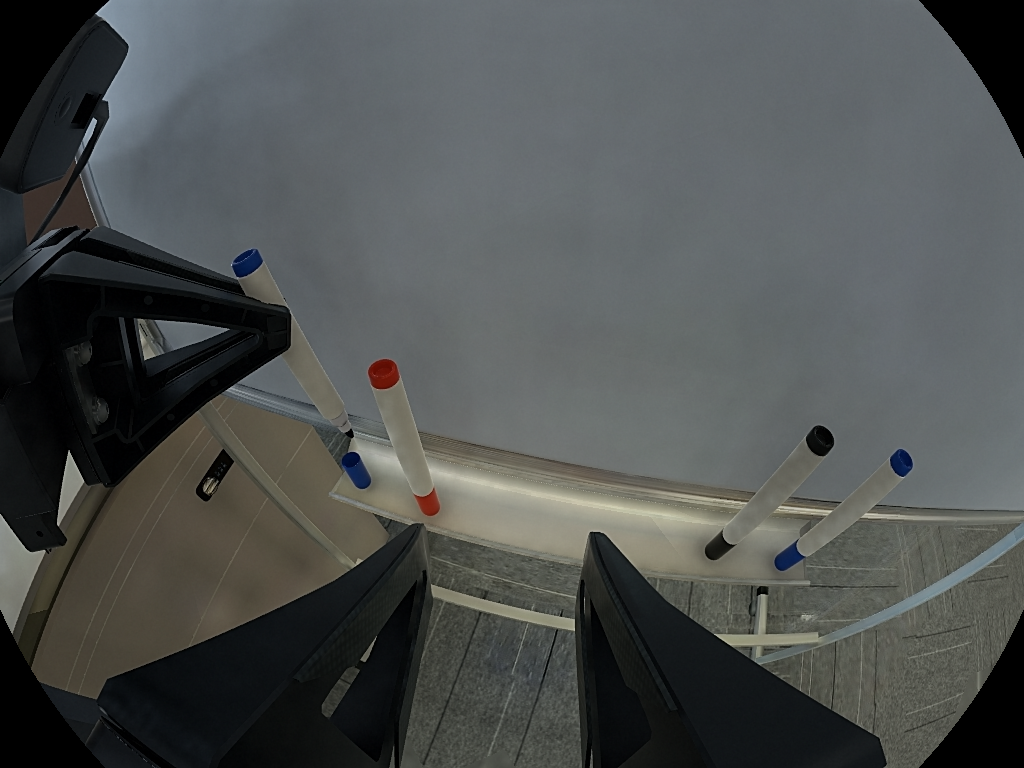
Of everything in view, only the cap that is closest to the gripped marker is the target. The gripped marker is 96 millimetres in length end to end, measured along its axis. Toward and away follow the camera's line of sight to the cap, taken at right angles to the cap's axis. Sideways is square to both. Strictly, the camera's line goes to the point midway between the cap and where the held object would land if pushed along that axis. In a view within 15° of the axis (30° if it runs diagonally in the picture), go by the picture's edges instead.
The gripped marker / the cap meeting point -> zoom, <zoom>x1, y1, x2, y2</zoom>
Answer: <zoom>270, 370, 400, 500</zoom>
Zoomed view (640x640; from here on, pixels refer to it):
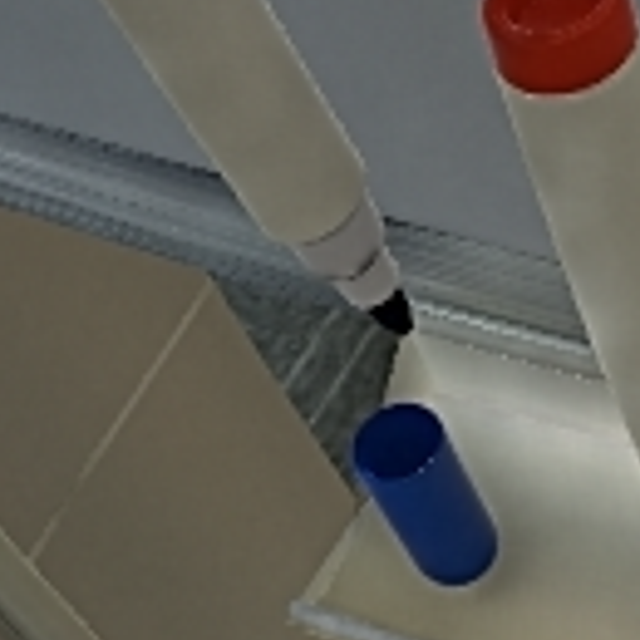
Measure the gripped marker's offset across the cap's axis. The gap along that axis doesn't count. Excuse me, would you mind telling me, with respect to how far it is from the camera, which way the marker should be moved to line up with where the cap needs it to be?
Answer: Farther from the camera
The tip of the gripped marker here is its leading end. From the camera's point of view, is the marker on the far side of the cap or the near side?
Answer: The near side
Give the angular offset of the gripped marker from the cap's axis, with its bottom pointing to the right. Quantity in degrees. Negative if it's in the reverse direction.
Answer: +5
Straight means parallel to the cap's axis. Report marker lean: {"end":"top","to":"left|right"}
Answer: {"end":"top","to":"left"}
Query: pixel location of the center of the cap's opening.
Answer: [396, 442]
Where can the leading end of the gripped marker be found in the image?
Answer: [406, 331]
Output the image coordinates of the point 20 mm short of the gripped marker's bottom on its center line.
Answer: [314, 198]
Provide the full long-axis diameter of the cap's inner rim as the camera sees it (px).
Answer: 83
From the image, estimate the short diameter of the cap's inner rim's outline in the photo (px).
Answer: 66
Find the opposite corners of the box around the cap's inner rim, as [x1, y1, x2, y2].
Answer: [358, 407, 436, 478]
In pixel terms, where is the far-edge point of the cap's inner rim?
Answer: [380, 414]
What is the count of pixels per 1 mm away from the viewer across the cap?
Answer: 7.4
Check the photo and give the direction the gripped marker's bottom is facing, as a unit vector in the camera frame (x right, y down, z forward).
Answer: [0.11, 0.67, 0.74]
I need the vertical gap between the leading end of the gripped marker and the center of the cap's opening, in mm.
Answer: 23
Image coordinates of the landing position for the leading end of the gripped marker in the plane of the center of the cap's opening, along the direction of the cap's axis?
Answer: [477, 460]
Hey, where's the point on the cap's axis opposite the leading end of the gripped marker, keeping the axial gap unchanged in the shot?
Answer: [320, 313]
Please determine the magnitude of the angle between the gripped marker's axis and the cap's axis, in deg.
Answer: 6
